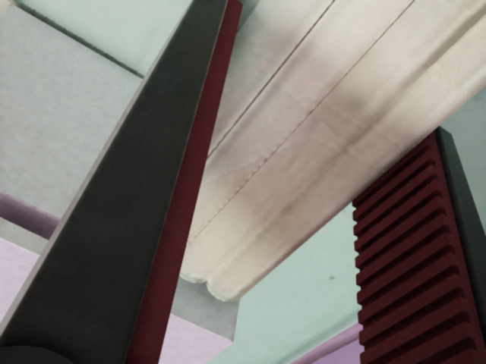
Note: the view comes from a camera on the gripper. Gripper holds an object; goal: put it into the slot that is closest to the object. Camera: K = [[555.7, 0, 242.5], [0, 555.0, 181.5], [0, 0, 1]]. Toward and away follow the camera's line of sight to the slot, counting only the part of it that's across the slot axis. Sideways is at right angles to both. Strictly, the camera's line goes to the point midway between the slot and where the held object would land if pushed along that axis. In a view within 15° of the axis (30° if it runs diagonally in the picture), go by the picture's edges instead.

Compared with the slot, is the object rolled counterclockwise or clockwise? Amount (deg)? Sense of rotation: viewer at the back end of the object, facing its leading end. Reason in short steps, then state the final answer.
Across its leading end, its midline runs from (99, 215) to (226, 299)
Matched to the slot, that would run from (93, 224) to (229, 289)
So it's rolled about 10° clockwise
So: clockwise, 10 deg

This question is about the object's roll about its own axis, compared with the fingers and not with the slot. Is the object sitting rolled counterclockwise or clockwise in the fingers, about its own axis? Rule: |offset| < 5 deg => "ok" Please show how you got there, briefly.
Across its leading end, its midline runs from (99, 215) to (226, 299)
Square in the fingers, that would run from (93, 225) to (229, 288)
So it's rolled about 11° clockwise
So: clockwise

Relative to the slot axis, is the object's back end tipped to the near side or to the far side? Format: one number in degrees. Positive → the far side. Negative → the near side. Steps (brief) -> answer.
Leading end at (164, 258)
50 mm back along its center line: (272, 136)
If it were straight, that would be at (271, 142)
The difference has a component of 5.3 px to the far side
At about 2.75 px/mm, that's 5.3 / 2.75 = 1.9 mm
Its back end leans asin(1.9 / 50) = 2° that way, so its leading end points to the near side
So: 2
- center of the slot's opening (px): (74, 239)
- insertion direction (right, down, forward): [-0.53, 0.56, 0.63]
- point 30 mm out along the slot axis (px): (118, 175)
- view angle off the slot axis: 36 deg
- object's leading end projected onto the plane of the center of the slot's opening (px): (144, 280)
